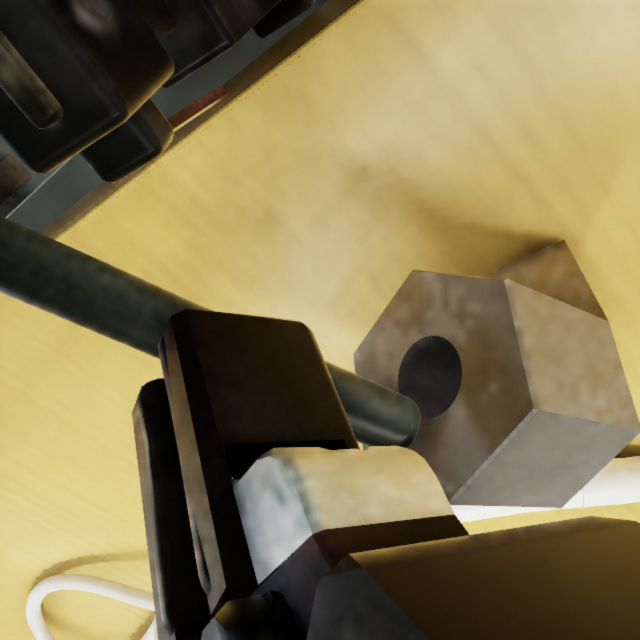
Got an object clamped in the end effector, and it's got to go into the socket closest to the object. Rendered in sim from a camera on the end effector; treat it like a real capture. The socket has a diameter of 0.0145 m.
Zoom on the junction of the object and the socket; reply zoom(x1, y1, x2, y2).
zoom(240, 240, 540, 540)
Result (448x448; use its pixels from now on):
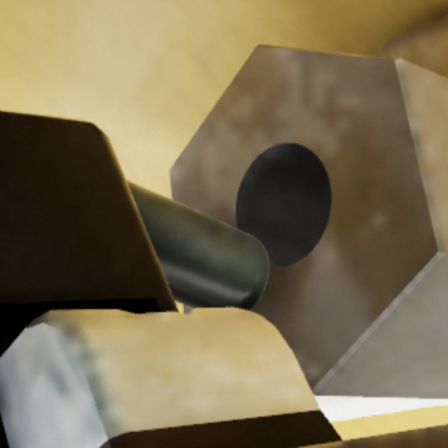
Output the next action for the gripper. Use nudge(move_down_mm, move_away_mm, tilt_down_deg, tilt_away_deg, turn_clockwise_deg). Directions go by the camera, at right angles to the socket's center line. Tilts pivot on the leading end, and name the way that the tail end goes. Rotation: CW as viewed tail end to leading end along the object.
nudge(-9.6, 1.3, 13, -22, 0)
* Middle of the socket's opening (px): [281, 203]
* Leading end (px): [255, 285]
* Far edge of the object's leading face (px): [238, 284]
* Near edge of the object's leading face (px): [274, 287]
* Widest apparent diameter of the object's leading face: 82 px
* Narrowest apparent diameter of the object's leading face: 35 px
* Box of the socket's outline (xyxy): [235, 143, 331, 266]
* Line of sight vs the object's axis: 65°
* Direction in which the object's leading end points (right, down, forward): [0.89, 0.41, 0.21]
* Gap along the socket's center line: 3.5 mm
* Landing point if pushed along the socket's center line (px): [276, 288]
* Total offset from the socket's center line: 9.7 mm
